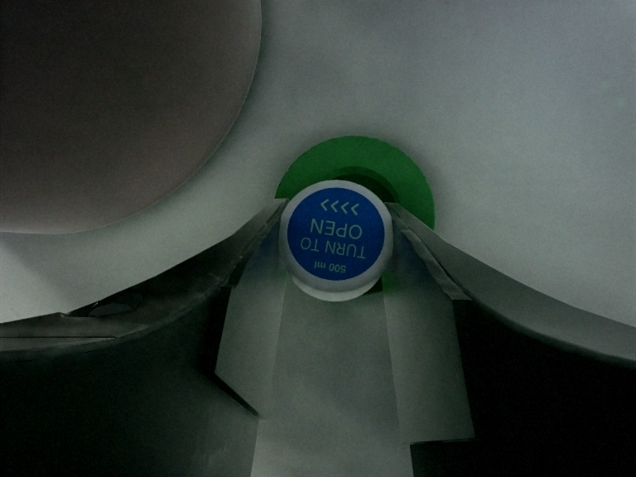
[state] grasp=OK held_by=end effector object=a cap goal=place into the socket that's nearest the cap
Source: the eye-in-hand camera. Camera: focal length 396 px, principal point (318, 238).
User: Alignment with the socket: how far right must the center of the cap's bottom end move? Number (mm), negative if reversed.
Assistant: 5
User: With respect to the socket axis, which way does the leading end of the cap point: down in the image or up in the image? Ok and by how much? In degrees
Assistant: 11° down
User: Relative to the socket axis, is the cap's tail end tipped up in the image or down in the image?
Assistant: up
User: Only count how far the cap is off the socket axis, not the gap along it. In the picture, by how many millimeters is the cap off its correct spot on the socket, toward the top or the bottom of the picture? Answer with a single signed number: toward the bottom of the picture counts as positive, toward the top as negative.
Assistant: +12 mm
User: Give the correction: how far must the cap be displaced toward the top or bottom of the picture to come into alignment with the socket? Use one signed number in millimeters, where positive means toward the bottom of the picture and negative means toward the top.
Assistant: -12 mm
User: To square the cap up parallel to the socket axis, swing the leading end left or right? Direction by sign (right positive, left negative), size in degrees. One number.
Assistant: 4
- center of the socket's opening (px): (352, 214)
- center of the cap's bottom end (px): (334, 249)
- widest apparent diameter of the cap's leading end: 105 px
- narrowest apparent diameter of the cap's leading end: 100 px
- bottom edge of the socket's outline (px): (352, 263)
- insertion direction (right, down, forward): [0.09, 0.10, 0.99]
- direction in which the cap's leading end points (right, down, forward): [0.03, 0.28, 0.96]
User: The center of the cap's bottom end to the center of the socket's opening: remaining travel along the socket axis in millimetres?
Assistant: Hard to tell when looking along the axis: probably 11 to 25 mm. A look from the side would settle it.
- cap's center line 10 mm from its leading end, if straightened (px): (333, 246)
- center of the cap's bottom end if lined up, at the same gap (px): (352, 206)
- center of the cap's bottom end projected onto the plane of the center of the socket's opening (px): (337, 252)
